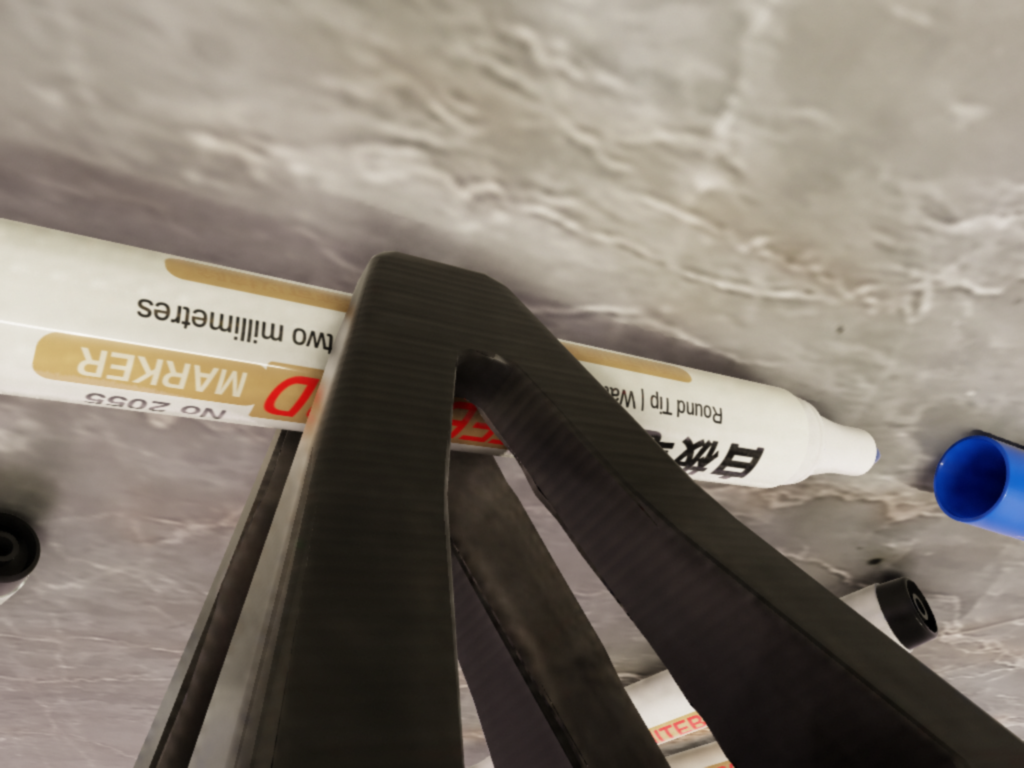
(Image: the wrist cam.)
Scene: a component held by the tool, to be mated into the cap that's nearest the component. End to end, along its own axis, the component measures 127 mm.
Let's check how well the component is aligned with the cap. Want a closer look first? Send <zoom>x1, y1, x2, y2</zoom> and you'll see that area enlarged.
<zoom>604, 250, 1024, 670</zoom>
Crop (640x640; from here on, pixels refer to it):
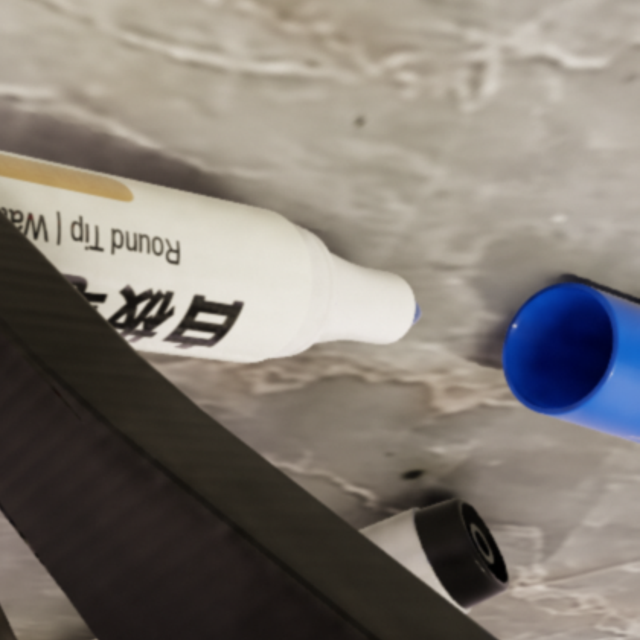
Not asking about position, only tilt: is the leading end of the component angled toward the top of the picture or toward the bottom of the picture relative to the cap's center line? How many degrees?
5 degrees up
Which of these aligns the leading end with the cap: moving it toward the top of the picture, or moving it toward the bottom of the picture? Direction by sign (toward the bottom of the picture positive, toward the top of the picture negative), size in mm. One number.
-1.2
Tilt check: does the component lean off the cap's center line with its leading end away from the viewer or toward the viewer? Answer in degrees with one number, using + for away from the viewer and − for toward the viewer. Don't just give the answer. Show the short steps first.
If it were straight, the component would be seen about 47° from end-on
It's seen about 35° from end-on
Its rear end leans 47 - 35 = 12° toward the viewer, so its leading end points away from the viewer
Answer: 12
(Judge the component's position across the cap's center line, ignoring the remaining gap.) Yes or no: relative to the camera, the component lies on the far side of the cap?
No
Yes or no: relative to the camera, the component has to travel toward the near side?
No
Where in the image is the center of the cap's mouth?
(557,347)
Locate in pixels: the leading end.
(416,313)
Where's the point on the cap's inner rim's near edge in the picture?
(606,363)
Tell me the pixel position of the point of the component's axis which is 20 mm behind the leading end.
(278,290)
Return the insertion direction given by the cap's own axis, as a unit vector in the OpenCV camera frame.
[0.90, 0.28, 0.35]
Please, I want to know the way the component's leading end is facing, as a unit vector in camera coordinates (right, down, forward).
[0.83, 0.15, 0.53]
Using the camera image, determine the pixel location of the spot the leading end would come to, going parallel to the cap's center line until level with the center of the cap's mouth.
(565,362)
